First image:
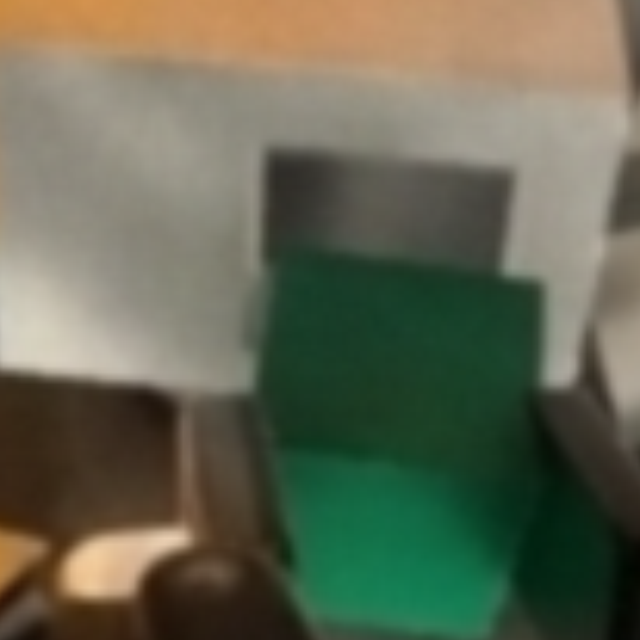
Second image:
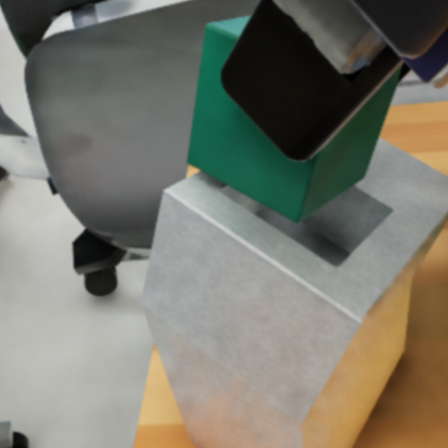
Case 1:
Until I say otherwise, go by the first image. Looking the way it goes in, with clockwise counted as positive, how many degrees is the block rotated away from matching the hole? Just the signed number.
+3

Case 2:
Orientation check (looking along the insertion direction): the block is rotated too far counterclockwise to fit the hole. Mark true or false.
False

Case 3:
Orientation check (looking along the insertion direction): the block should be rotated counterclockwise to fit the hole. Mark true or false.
True

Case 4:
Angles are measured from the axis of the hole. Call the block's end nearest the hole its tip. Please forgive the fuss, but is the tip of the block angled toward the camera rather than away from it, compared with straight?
Yes

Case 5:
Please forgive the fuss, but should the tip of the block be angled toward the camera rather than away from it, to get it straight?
No

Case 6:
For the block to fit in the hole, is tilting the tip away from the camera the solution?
Yes

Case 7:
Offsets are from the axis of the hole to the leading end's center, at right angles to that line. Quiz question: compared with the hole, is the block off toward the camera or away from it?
Away from it

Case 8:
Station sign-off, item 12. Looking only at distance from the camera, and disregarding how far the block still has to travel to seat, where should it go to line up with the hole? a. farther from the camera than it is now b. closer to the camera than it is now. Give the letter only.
b

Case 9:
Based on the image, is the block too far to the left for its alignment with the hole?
No
